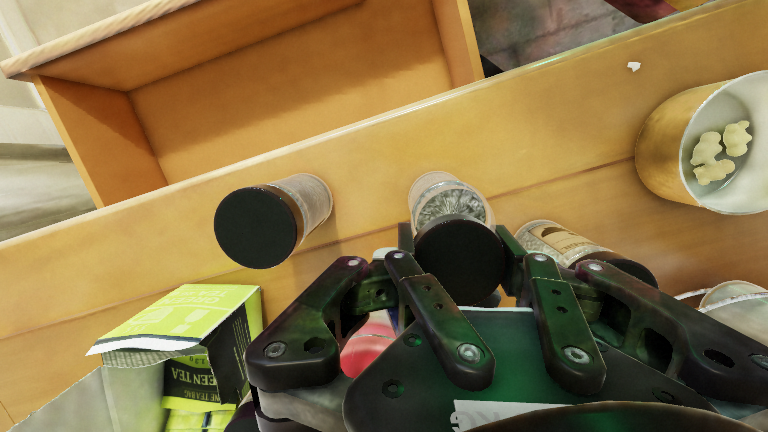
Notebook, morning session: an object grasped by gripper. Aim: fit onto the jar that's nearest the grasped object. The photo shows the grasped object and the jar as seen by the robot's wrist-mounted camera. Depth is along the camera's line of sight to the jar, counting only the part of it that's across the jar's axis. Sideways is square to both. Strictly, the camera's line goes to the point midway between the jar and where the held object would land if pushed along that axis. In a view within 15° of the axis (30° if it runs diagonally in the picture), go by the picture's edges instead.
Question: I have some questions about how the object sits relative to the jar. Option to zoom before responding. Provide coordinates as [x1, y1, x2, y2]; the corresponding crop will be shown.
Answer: [350, 110, 590, 350]
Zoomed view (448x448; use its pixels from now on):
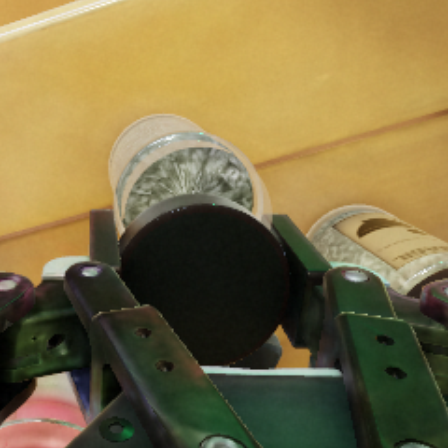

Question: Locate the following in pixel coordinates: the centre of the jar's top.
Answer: (188, 207)

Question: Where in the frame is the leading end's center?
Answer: (193, 272)

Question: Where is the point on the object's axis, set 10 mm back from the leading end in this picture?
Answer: (200, 286)

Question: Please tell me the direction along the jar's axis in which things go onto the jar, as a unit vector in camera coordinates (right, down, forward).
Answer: [0.05, -0.22, 0.97]

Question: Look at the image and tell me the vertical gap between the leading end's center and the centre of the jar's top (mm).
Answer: 16.3 mm

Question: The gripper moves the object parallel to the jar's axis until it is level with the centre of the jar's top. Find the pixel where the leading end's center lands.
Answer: (184, 253)

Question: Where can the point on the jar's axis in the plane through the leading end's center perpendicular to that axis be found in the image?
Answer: (198, 221)

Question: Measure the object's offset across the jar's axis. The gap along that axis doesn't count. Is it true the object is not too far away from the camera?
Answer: No

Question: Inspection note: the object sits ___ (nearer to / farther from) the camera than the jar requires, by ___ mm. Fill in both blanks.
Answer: Farther from, 12.1 mm
